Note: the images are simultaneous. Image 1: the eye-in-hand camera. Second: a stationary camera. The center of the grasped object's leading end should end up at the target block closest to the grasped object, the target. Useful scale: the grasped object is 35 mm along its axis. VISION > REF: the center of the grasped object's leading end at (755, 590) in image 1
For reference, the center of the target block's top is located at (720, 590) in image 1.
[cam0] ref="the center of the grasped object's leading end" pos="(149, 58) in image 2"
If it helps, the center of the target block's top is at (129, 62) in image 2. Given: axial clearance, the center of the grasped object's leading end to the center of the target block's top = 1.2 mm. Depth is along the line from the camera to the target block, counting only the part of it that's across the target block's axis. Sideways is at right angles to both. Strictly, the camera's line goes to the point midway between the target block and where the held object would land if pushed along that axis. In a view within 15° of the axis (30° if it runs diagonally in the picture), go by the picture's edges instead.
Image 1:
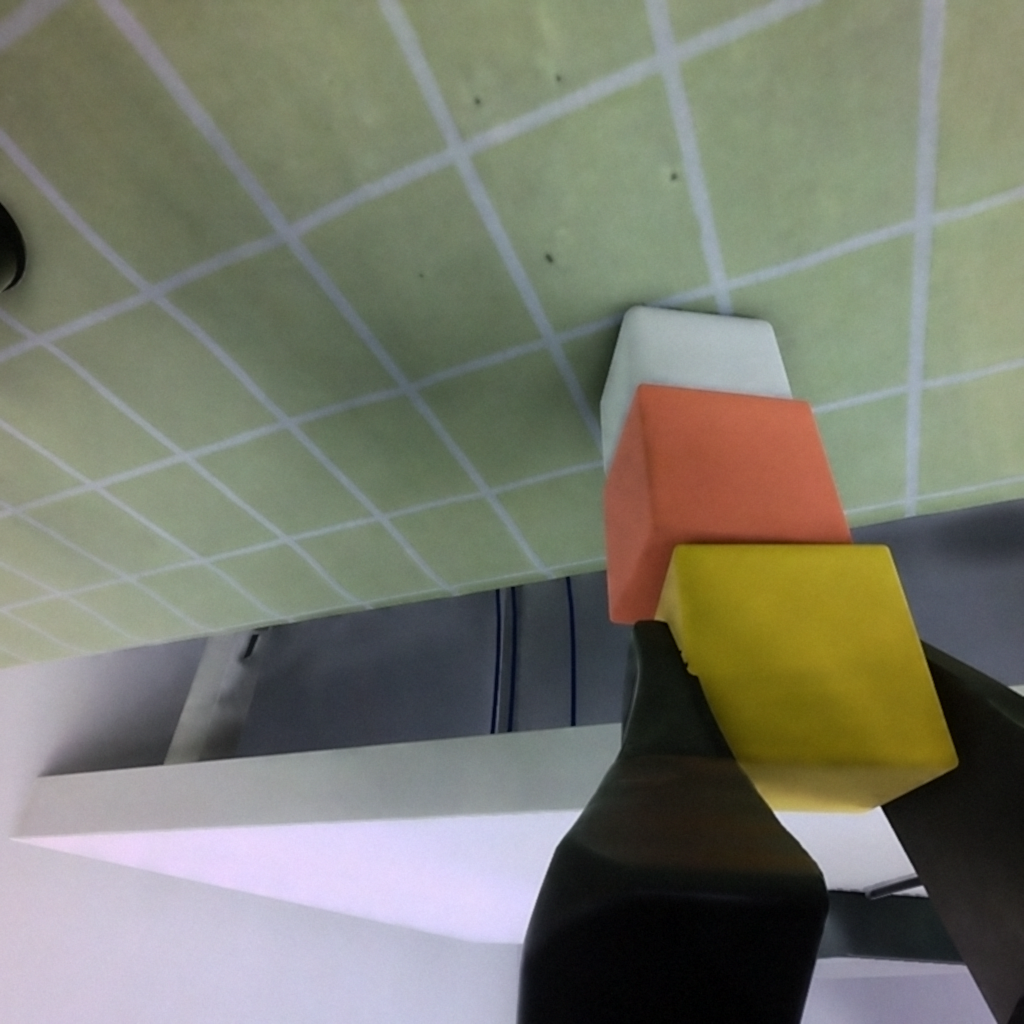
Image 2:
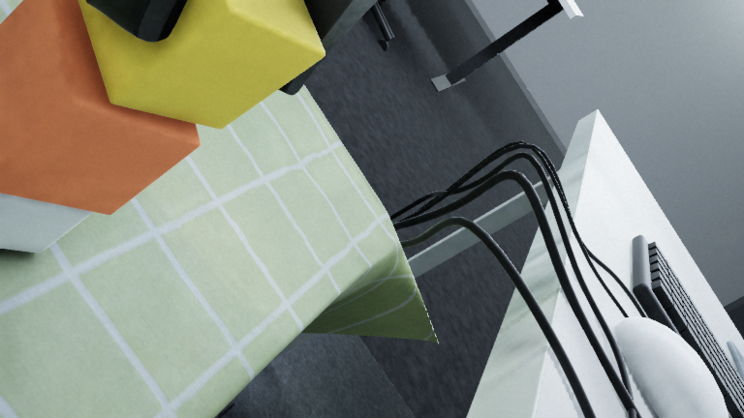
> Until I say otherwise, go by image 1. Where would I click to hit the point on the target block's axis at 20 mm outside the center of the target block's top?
(736, 692)
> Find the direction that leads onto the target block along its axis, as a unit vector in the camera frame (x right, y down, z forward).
[0.05, -0.80, 0.60]
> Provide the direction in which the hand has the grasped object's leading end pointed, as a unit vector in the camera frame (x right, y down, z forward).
[0.03, -0.83, 0.56]
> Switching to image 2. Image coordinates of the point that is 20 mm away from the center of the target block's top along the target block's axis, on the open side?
(188, 9)
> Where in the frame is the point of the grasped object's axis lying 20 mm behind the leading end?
(209, 9)
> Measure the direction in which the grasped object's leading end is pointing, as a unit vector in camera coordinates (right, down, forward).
[-0.79, 0.45, 0.41]
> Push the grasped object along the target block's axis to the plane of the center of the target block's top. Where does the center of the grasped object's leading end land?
(146, 60)
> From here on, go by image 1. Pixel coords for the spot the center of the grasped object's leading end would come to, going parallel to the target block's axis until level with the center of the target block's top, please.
(754, 584)
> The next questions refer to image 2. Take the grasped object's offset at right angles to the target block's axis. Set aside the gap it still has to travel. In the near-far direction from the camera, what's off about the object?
It's too far from the camera.
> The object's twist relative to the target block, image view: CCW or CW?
CCW
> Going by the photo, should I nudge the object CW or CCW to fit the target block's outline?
Nudge it 8° CW.
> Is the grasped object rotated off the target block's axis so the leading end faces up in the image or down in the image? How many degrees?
Up, 2°
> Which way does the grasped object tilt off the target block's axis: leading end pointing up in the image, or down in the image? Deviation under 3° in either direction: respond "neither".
neither
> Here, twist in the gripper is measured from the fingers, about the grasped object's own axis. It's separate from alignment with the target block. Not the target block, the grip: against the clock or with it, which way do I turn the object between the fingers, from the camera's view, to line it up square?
with
